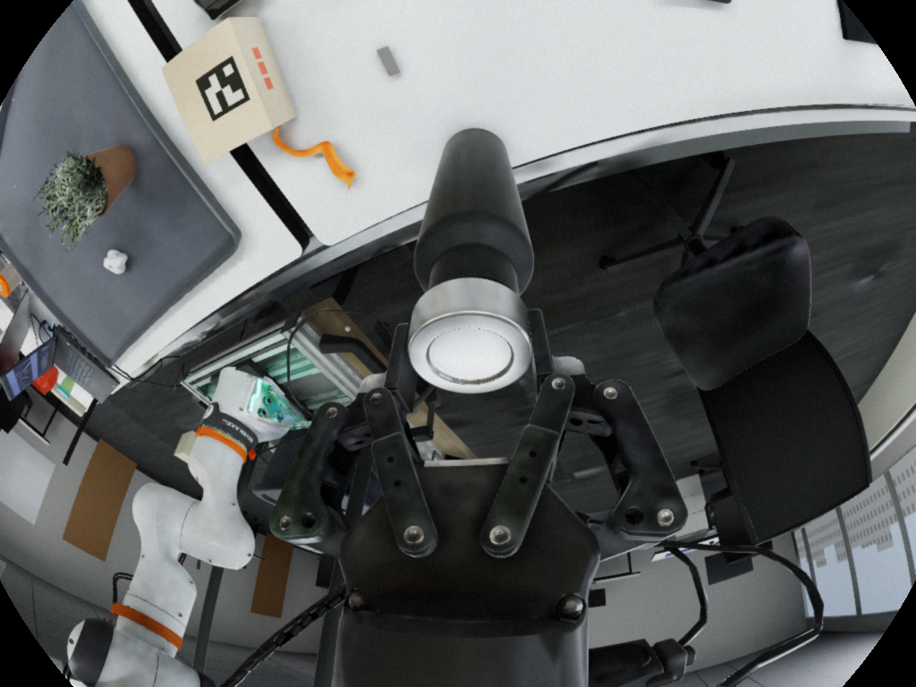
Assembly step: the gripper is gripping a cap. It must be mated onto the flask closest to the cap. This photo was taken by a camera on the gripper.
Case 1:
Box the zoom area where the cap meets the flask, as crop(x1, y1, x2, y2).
crop(350, 190, 560, 400)
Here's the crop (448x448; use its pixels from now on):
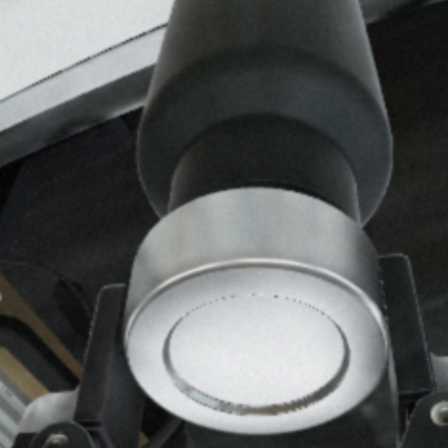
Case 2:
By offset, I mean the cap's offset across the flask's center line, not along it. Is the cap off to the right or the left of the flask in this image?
The left
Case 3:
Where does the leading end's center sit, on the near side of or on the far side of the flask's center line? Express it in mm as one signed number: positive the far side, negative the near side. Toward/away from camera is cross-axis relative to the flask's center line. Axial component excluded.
-2
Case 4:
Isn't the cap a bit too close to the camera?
Yes
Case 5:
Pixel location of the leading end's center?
(257,286)
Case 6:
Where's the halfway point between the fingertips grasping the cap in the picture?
(258,288)
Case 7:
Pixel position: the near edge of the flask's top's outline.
(264,178)
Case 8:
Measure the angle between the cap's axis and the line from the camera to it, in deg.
45
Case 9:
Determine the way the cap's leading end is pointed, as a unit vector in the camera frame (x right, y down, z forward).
[0.03, -0.74, 0.67]
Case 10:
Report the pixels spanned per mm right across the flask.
4.2
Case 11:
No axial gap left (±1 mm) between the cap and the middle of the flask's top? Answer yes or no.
no
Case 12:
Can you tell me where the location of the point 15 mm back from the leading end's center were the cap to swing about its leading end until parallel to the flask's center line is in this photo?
(256,335)
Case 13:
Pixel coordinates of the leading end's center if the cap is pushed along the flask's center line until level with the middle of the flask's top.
(258,255)
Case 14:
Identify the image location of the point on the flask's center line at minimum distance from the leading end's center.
(262,293)
